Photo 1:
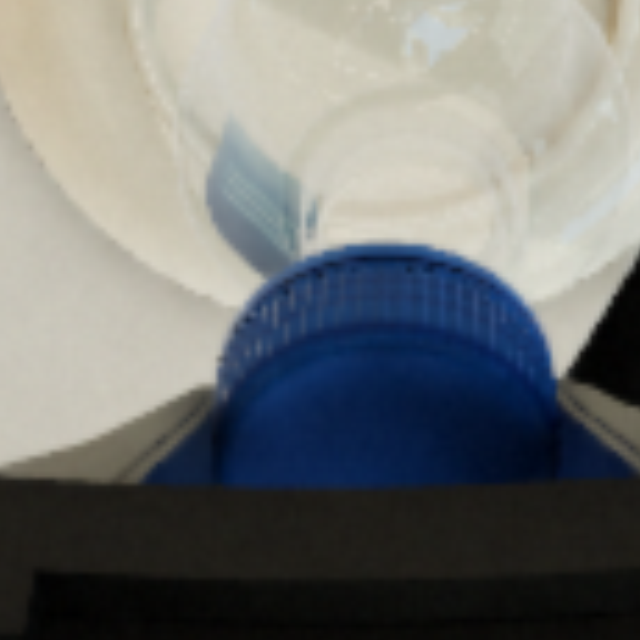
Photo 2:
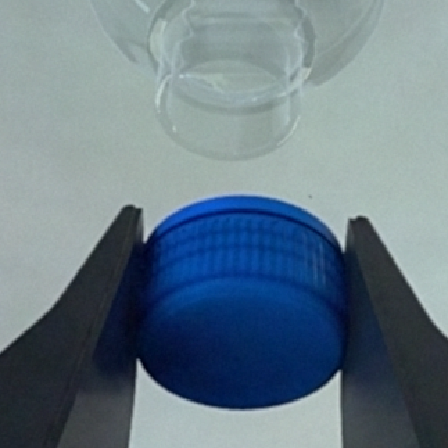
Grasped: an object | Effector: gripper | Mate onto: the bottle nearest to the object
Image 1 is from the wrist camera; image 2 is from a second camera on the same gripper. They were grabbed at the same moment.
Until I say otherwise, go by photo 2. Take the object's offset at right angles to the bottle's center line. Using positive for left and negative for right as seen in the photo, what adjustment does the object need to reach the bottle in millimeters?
+3.9 mm

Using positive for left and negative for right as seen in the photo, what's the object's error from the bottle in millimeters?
-3.9 mm

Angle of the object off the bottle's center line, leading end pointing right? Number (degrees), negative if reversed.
-1

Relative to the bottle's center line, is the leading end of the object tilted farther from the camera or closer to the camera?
Farther

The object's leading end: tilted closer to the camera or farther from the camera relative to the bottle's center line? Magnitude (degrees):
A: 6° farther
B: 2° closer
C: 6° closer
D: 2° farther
A

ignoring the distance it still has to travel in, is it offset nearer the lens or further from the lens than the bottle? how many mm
further from the lens, 0.9 mm

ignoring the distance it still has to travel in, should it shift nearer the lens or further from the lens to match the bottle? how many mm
nearer the lens, 0.9 mm

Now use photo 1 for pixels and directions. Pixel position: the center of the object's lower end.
[385, 379]

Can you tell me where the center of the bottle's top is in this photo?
[413, 254]

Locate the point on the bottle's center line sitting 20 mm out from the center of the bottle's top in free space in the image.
[420, 324]

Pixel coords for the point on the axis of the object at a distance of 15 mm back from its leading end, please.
[384, 467]

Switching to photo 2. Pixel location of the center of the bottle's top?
[227, 110]

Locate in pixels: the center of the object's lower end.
[242, 270]

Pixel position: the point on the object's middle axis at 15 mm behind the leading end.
[241, 347]

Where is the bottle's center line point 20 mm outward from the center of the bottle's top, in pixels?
[222, 194]

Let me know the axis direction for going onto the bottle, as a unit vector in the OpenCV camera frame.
[0.03, -0.81, 0.59]

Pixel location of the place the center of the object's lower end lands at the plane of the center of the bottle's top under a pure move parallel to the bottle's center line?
[249, 115]

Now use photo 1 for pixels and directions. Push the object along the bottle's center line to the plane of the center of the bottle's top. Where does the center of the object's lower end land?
[380, 247]
